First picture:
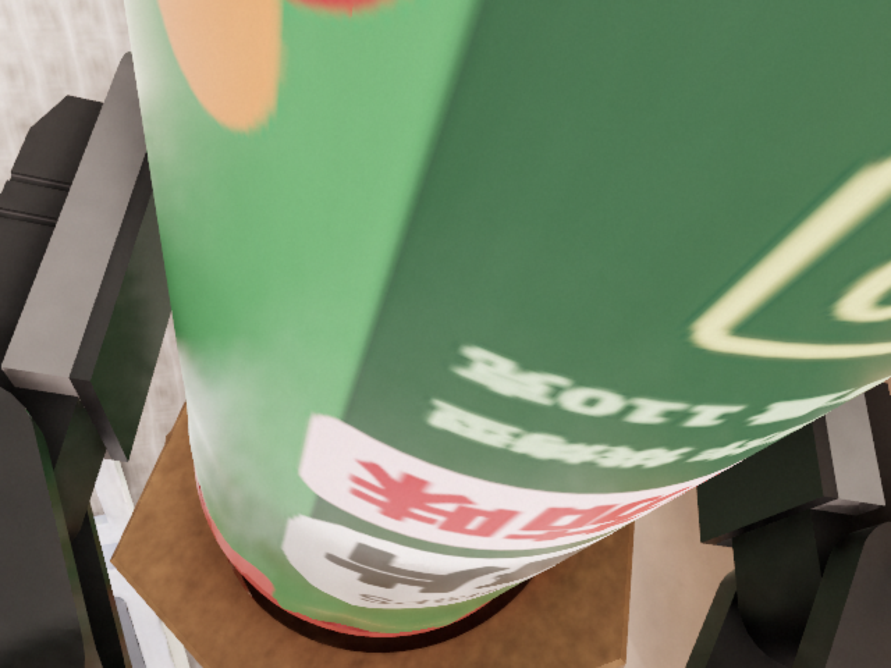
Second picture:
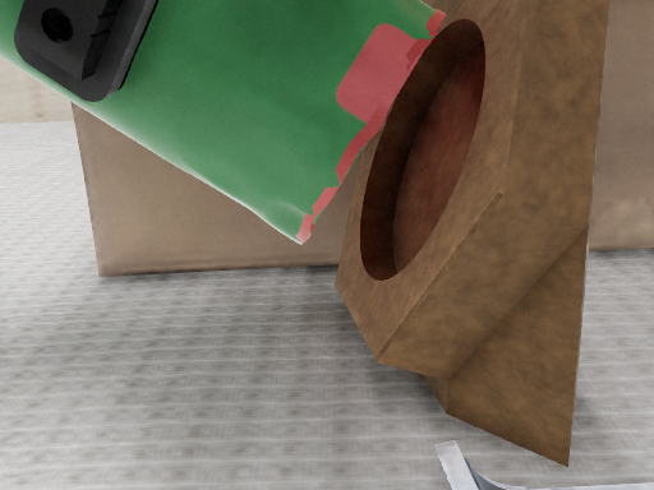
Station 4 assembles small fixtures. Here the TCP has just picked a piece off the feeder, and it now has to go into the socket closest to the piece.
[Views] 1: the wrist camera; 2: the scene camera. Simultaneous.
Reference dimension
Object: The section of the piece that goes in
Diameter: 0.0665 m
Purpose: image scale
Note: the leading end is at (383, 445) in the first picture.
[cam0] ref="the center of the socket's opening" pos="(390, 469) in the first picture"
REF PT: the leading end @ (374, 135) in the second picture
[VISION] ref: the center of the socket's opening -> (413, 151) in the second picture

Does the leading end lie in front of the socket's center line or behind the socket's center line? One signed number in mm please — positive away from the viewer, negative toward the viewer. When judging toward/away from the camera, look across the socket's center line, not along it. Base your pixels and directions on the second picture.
-0.3

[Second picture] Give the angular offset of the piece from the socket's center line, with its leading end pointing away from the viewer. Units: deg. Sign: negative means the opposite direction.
-13.0

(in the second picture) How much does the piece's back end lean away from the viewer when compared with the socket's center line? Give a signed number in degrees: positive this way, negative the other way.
13.0

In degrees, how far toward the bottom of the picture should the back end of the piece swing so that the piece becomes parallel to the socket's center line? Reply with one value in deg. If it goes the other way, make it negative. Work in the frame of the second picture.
13.3

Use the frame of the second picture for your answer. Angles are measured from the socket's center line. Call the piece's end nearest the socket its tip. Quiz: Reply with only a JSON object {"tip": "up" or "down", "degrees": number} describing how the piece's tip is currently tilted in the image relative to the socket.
{"tip": "down", "degrees": 13.3}
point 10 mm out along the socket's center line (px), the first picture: (384, 445)
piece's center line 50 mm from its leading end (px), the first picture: (448, 315)
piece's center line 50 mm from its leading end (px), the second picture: (204, 26)
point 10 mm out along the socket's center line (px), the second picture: (377, 139)
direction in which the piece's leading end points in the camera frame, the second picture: [0.85, 0.53, 0.06]
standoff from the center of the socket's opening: 11.2 mm
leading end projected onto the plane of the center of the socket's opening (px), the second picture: (414, 149)
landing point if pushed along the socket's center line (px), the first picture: (390, 472)
